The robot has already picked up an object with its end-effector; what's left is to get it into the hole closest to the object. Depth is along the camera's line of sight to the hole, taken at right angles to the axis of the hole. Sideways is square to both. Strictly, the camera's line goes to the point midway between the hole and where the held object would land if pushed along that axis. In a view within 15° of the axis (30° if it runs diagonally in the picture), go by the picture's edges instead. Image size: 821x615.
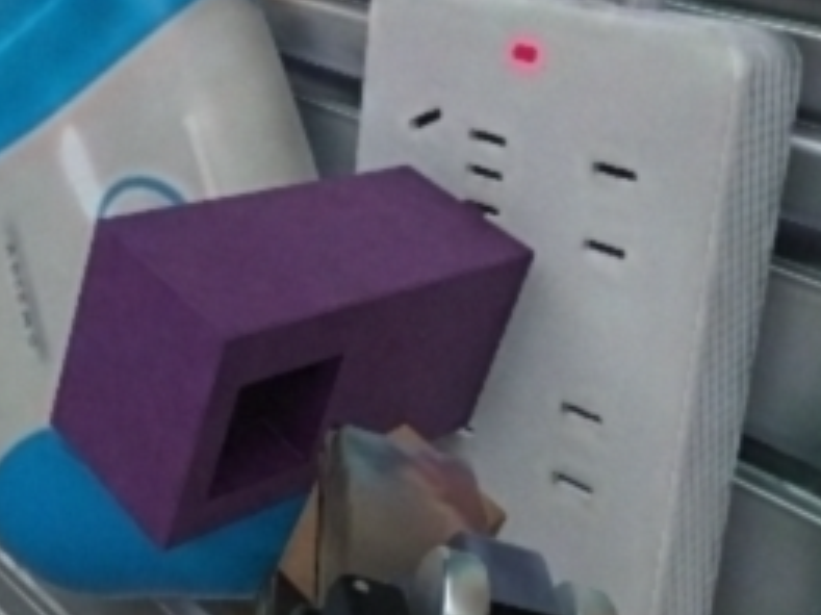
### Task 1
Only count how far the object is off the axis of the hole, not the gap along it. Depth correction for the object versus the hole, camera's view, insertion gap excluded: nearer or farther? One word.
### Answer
nearer

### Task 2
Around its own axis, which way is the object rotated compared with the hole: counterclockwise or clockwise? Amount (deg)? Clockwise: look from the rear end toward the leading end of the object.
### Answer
0 degrees

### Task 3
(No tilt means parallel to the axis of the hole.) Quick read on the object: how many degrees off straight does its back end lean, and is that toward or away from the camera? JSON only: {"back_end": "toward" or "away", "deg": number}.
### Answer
{"back_end": "away", "deg": 8}

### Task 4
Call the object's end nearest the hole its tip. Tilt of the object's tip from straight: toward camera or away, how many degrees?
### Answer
Toward, 8°

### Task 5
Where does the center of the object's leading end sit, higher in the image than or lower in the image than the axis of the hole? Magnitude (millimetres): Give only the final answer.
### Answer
0 mm

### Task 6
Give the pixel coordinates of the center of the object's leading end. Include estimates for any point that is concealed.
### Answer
(341,493)

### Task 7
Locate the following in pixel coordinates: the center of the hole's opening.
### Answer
(276,426)

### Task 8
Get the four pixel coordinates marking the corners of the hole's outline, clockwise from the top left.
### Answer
(240,386), (345,353), (307,462), (205,502)

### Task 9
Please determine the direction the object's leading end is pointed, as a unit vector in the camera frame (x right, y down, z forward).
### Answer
[-0.68, -0.53, 0.51]

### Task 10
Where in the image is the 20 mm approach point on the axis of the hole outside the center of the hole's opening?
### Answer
(369,515)

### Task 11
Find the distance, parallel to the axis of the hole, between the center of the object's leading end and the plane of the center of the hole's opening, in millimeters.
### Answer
12 mm

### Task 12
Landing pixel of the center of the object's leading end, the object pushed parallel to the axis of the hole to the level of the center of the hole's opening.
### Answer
(286,439)

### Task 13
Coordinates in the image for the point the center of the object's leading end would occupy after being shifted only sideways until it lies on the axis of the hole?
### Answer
(332,480)

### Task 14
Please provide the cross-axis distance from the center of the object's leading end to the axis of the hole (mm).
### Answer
5 mm
